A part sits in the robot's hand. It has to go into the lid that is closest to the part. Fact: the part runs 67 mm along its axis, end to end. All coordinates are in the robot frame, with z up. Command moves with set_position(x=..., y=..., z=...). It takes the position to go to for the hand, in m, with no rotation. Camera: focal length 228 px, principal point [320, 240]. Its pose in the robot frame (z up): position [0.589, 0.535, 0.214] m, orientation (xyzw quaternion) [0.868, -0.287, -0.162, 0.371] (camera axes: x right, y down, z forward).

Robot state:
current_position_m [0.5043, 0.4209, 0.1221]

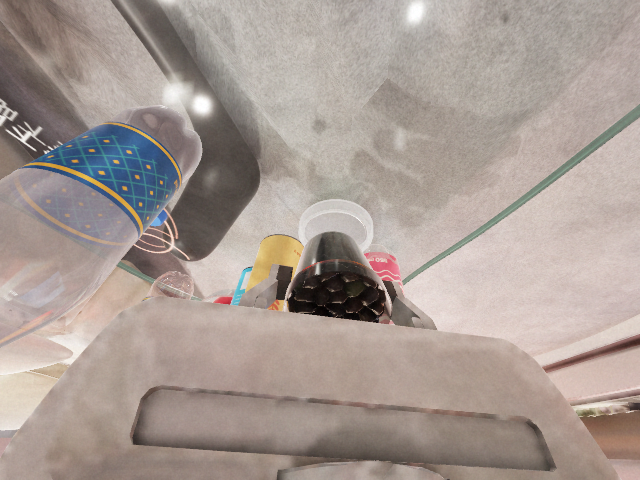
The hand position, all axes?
[0.5043, 0.4209, 0.1221]
